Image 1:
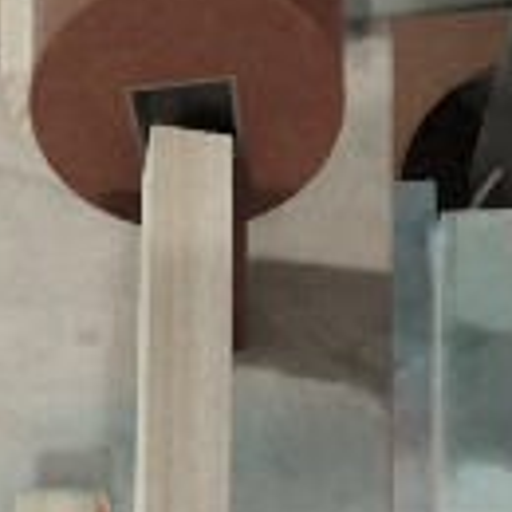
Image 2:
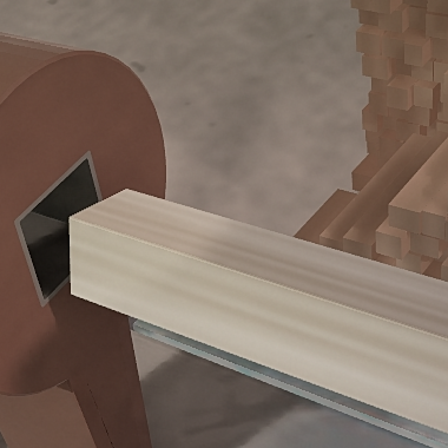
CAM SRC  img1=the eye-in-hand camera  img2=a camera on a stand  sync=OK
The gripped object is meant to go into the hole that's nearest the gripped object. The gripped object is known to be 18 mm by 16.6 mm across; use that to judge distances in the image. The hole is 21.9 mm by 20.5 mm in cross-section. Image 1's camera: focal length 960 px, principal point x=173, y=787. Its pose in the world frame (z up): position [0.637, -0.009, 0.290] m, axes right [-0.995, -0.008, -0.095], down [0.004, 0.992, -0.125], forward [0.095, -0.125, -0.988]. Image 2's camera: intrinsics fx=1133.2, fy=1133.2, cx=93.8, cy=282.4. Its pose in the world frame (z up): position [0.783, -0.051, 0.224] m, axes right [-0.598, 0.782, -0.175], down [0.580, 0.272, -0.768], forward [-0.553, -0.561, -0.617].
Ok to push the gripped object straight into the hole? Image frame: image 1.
No. Twist the gripped object 18 degrees anticlockwise, as seen from its rear end. Then push it straight in.
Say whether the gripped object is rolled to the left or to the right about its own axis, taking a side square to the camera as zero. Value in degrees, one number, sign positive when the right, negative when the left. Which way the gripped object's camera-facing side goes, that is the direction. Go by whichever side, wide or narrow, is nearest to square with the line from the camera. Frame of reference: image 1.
10
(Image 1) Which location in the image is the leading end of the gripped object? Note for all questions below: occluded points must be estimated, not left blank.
x=186, y=158
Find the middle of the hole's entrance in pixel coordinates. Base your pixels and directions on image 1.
x=186, y=124
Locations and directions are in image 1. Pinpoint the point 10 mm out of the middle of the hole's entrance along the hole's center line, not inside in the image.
x=186, y=164
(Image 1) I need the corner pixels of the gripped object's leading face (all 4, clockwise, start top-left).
x=152, y=123, x=233, y=135, x=217, y=190, x=142, y=179
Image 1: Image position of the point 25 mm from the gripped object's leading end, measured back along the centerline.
x=184, y=260
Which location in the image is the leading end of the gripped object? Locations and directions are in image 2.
x=98, y=240
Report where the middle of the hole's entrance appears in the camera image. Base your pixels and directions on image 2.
x=65, y=229
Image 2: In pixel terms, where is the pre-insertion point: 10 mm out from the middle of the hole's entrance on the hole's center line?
x=104, y=241
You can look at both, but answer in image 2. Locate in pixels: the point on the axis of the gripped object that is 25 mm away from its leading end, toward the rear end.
x=203, y=275
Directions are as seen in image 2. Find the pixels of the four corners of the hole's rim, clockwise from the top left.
x=19, y=221, x=87, y=157, x=107, y=235, x=44, y=300
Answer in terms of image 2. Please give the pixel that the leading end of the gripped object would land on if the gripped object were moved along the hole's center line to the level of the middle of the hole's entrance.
x=66, y=230
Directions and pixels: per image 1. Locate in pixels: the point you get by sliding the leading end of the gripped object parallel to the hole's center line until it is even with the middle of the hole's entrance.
x=186, y=125
